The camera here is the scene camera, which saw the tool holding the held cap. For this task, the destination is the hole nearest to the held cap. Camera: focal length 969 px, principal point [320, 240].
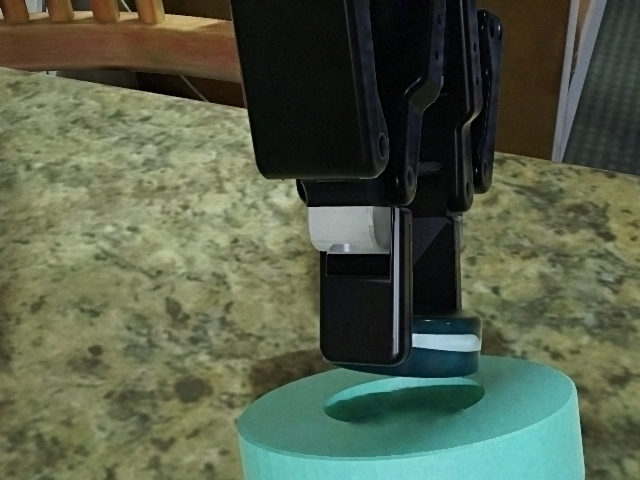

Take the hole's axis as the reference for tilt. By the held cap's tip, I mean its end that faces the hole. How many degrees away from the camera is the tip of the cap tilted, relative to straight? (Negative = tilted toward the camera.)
-5°

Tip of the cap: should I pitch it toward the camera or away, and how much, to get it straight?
Away, 5°

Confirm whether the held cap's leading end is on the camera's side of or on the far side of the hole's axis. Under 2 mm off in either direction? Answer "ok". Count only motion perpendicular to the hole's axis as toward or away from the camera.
far side

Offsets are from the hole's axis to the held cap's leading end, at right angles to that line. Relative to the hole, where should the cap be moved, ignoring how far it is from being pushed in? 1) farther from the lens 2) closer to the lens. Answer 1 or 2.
2

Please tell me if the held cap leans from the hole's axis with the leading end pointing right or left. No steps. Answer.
left

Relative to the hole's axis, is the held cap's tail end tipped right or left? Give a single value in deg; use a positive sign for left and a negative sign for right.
-11

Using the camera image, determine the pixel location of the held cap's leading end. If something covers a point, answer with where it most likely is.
[400, 363]

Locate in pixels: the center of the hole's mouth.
[403, 398]

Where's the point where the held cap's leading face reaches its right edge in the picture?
[478, 369]

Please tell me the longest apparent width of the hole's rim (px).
163

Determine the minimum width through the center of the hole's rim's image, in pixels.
46

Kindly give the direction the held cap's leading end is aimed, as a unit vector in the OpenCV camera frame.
[-0.06, 1.00, 0.03]

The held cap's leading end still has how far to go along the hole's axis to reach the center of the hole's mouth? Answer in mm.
8.3 mm

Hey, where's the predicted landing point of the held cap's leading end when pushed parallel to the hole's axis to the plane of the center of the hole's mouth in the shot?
[404, 394]

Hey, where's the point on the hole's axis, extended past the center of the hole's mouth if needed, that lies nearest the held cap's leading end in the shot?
[399, 366]
